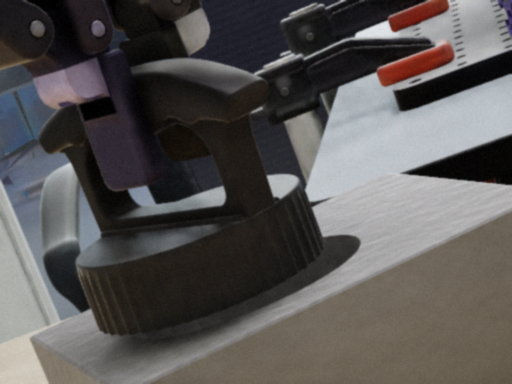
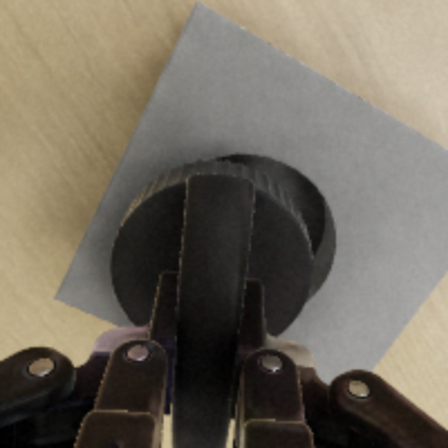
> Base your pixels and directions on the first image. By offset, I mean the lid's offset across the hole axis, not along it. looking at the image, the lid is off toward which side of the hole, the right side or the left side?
the left side
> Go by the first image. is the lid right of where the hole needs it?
no
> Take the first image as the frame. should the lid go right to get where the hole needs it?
yes
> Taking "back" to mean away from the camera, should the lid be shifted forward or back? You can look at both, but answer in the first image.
back
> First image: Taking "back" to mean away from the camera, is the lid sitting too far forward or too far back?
too far forward
